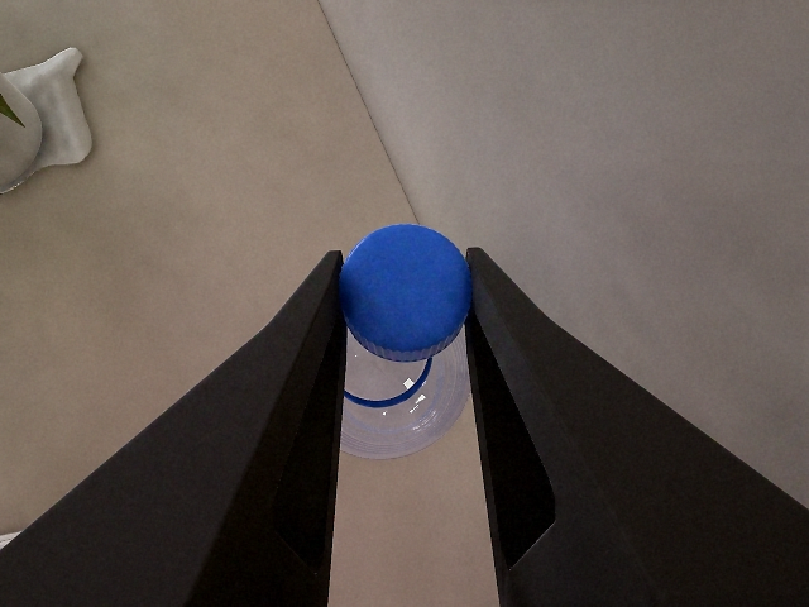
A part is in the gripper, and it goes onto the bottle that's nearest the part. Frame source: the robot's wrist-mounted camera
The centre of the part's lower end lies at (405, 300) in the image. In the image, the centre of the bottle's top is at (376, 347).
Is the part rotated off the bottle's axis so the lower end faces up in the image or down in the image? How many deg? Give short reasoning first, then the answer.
Lower end at (405, 300)
10 mm back along its center line: (405, 287)
If it were straight, that would be at (406, 290)
The difference has a component of 2.7 px up in the image
At about 4.52 px/mm, that's 2.7 / 4.52 = 0.6 mm
Its back end leans asin(0.6 / 10) = 3° that way, so its lower end points down in the image
Answer: down, 3 degrees
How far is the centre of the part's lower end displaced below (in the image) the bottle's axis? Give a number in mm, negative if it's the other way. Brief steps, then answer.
Lower end at (405, 300), bottle at (376, 347)
Gap along the axis ≈ 6.1 mm
Pushed straight on, it lands at (404, 305)
Its miss has a component of 41.4 px up in the image
Scale that way ≈ 3.98 px/mm
Offset = 41.4 / 3.98 = 10.4 mm
Answer: -10.4
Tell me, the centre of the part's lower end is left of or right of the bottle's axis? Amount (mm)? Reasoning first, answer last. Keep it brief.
Lower end at (405, 300), bottle at (376, 347)
Gap along the axis ≈ 6.1 mm
Pushed straight on, it lands at (404, 305)
Its miss has a component of 27.6 px right
Scale that way ≈ 4.02 px/mm
Offset = 27.6 / 4.02 = 6.9 mm
Answer: right, 6.9 mm
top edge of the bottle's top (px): (377, 295)
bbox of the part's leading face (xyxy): [342, 242, 467, 362]
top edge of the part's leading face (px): (405, 242)
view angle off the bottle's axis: 7 degrees
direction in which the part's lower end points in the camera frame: [-0.01, 0.27, 0.96]
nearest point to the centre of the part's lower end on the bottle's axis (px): (375, 344)
